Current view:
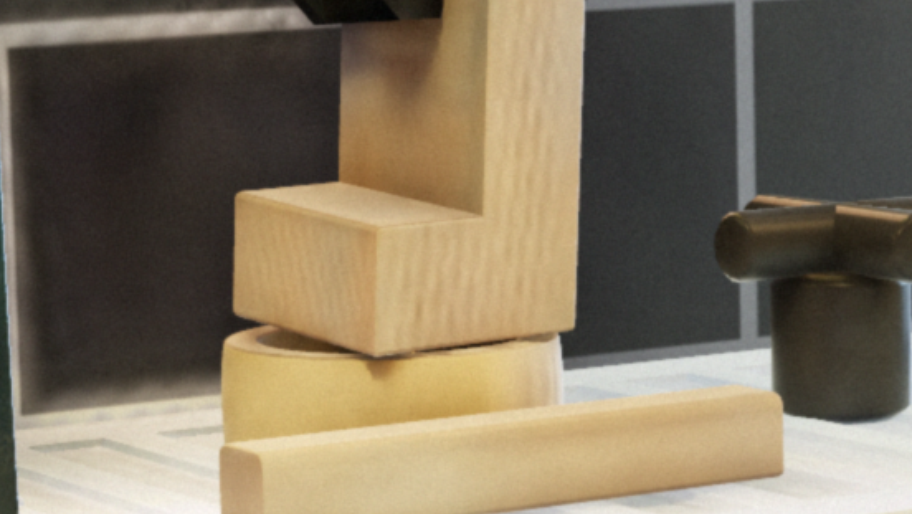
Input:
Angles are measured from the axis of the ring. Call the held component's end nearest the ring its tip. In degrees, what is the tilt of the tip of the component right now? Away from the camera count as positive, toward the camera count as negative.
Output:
+4°
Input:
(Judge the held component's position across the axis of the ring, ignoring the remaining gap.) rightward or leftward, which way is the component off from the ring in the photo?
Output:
rightward
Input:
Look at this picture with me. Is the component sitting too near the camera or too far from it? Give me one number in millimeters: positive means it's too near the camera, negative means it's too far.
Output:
+3.2 mm
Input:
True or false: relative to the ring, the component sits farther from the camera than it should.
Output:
False
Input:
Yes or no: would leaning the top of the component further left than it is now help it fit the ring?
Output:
yes
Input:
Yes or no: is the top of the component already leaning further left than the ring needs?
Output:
no
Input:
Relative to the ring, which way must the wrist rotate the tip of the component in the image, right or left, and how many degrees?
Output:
Right, 3 degrees
